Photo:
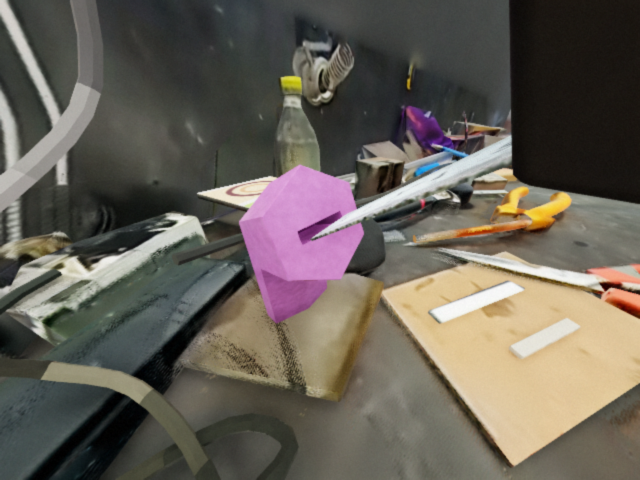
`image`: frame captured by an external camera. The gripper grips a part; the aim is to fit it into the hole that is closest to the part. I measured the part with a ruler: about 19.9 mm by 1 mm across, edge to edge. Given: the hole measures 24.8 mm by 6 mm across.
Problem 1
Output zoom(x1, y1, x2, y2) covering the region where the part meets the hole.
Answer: zoom(210, 70, 550, 410)
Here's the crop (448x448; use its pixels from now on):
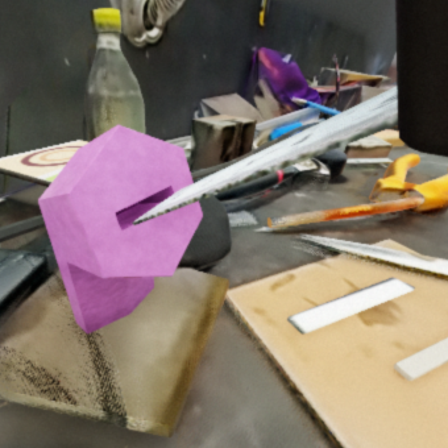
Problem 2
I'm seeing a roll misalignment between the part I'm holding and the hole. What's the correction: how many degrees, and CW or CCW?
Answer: 6° CW
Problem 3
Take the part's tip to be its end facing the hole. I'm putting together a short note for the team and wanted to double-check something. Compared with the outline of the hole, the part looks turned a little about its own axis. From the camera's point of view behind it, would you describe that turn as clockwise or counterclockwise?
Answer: Counterclockwise
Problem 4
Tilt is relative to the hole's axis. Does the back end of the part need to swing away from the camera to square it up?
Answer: Yes
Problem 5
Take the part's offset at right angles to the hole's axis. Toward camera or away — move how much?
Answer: 5 mm away from the camera.
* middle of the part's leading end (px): (157, 207)
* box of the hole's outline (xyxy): [114, 185, 176, 231]
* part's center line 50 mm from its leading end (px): (386, 106)
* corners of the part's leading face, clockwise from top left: (131, 222), (177, 191), (179, 193), (133, 225)
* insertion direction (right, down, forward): [-0.57, -0.02, 0.82]
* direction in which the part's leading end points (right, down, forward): [-0.50, 0.18, 0.85]
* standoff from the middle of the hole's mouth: 11 mm
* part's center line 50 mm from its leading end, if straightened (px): (406, 194)
